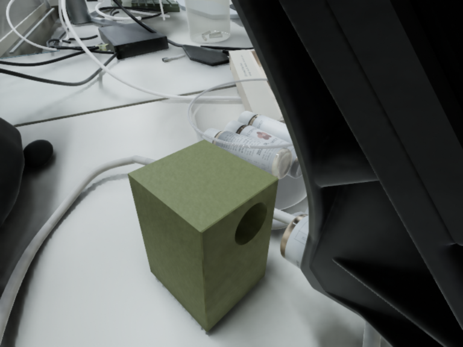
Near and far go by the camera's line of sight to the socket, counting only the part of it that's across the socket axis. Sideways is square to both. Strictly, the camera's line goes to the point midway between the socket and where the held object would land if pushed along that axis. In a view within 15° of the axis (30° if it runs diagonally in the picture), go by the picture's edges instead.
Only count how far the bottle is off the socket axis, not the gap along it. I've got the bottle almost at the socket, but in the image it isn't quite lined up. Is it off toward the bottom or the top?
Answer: top
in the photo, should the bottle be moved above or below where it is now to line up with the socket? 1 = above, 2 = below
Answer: 2
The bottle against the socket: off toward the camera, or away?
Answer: away
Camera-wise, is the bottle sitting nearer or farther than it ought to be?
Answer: farther
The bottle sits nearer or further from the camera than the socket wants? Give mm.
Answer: Further, 3.4 mm.
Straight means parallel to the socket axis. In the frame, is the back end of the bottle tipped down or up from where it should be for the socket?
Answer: up
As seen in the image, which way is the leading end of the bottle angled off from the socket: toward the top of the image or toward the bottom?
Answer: bottom
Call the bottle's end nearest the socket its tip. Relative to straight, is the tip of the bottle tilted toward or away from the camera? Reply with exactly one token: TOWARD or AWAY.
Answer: AWAY
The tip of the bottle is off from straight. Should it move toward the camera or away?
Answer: toward
